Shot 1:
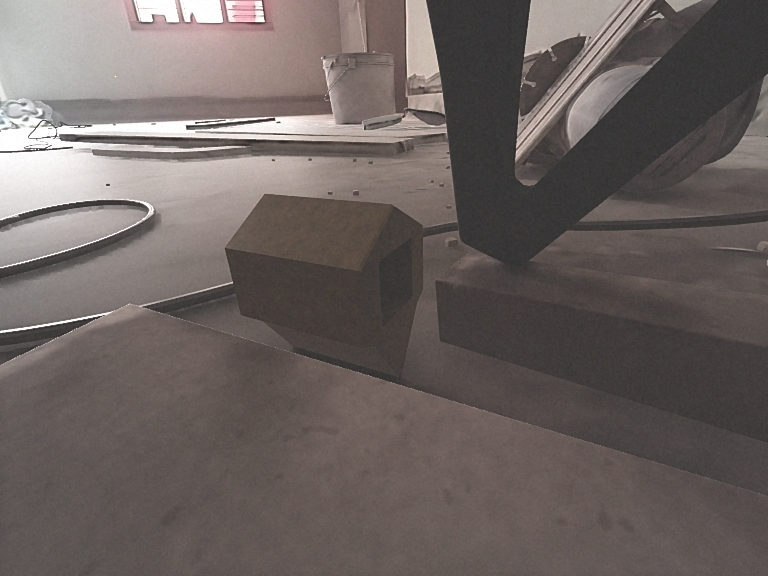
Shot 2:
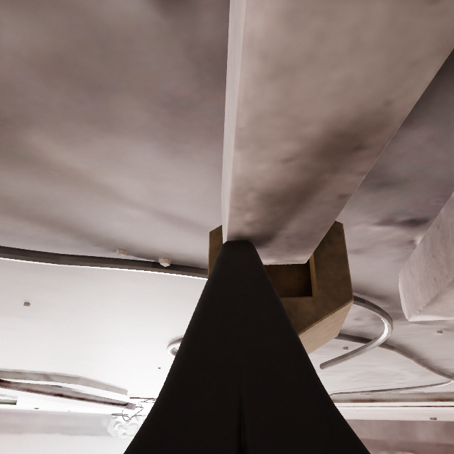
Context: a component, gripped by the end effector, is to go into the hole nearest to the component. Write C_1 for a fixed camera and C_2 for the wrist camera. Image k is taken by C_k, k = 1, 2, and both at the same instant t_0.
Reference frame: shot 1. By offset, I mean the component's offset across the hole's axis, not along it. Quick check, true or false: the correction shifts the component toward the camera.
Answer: True
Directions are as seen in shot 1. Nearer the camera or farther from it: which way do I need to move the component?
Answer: Nearer the camera.
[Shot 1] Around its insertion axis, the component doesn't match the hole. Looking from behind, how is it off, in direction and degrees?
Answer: Counter-clockwise by 2.3°
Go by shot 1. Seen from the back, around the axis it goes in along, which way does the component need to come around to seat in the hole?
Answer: Clockwise
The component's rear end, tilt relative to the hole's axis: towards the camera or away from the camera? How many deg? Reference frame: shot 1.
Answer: Towards, 11.0°
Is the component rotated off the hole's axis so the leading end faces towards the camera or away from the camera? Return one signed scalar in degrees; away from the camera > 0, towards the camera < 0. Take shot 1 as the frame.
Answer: 11.0
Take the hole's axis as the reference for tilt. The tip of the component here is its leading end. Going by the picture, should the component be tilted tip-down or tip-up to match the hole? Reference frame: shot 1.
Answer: tip-down
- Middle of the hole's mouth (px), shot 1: (397,281)
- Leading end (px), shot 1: (453,295)
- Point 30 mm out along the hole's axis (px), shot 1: (530,304)
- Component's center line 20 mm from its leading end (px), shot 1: (543,315)
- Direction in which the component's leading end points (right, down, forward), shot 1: [-0.78, -0.19, 0.60]
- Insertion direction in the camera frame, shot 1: [-0.88, -0.17, 0.44]
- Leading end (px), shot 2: (262,228)
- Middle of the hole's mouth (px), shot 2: (276,262)
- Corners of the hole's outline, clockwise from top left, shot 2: (239,232), (310,228), (317,296), (240,299)
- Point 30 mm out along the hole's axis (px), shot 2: (268,193)
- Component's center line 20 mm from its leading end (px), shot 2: (277,177)
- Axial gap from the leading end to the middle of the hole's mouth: 13.2 mm
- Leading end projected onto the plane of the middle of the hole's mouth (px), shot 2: (266,254)
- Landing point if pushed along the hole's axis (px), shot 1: (401,285)
